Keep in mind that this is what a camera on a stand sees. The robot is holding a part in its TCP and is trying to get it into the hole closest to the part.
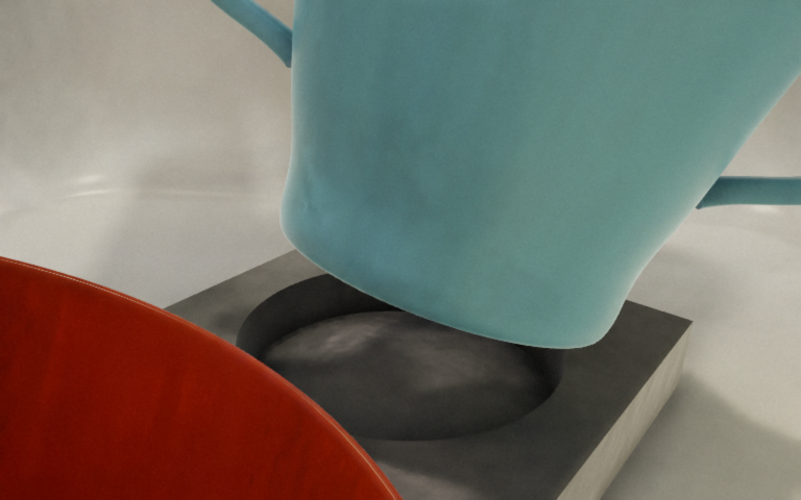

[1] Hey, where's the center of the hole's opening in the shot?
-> (401, 336)

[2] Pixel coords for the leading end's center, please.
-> (438, 278)

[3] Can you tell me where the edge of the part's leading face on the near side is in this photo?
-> (452, 334)

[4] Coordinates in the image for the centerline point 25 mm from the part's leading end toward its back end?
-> (480, 162)

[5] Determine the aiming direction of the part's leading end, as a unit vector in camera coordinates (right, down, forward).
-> [-0.32, 0.92, 0.21]

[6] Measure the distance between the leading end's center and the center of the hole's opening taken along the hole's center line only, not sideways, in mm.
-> 20.1

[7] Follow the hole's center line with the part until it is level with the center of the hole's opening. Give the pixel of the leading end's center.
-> (432, 362)

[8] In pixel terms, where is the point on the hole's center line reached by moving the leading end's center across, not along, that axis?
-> (405, 256)

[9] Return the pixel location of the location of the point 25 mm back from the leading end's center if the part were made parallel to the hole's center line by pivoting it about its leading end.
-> (446, 160)

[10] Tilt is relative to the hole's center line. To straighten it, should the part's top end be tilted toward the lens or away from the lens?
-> Toward the lens, 12 degrees.

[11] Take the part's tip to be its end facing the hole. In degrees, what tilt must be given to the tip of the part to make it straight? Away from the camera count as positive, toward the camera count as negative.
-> +12°

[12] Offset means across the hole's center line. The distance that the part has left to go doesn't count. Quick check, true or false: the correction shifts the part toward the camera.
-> False

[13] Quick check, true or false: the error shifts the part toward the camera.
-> True
